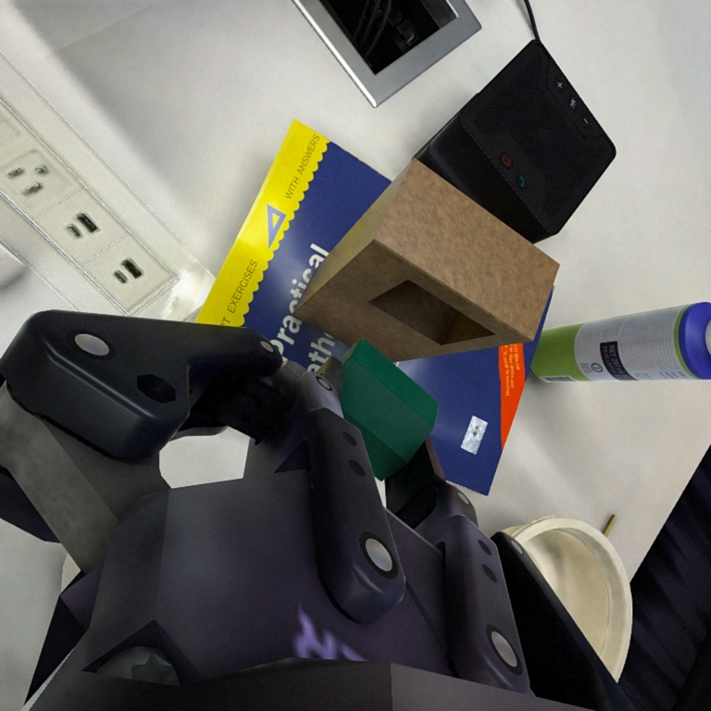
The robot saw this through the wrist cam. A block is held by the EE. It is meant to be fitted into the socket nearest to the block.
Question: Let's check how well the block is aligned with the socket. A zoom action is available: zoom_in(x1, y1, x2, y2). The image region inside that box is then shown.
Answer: zoom_in(290, 250, 550, 510)
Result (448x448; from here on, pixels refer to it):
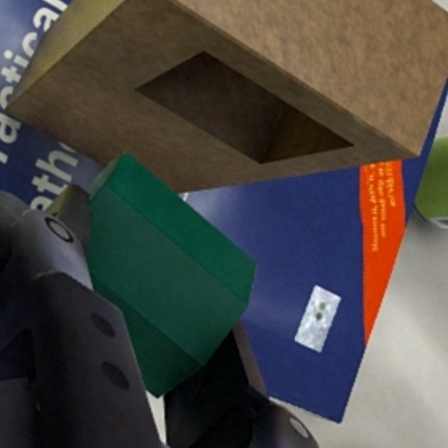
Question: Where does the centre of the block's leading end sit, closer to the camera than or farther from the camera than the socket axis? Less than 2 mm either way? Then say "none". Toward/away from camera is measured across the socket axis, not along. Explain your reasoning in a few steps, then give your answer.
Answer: Leading end at [183, 210], socket at [236, 115]
Gap along the axis ≈ 26.8 mm
Pushed straight in, it lands at [225, 112]
Its miss has a component of 1.2 px farther from the camera
Scale that way ≈ 1.55 px/mm
Offset = 1.2 / 1.55 = 0.8 mm
Final answer: none
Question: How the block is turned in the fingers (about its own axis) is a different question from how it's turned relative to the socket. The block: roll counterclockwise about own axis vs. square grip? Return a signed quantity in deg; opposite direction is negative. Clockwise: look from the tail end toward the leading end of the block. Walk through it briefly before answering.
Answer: Across its leading end, its midline runs from [119, 155] to [245, 263]
Square in the fingers, that would run from [120, 154] to [243, 263]
So it's rolled about 3° counterclockwise
Final answer: 3
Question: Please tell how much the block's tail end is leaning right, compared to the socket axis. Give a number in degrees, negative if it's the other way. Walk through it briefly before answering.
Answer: Leading end at [183, 210]
20 mm back along its center line: [130, 276]
If it were straight, that would be at [149, 287]
The difference has a component of 21.6 px left
At about 4.37 px/mm, that's 21.6 / 4.37 = 4.9 mm
Its tail end leans asin(4.9 / 20) = 14° that way, so its leading end points right
Final answer: -14
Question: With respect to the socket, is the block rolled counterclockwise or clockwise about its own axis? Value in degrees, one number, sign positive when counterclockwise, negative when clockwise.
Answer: 8
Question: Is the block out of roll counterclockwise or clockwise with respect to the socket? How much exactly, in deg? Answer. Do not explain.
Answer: 8° counterclockwise
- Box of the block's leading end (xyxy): [111, 149, 261, 264]
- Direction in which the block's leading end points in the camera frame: [0.62, -0.76, 0.20]
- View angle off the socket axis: 68°
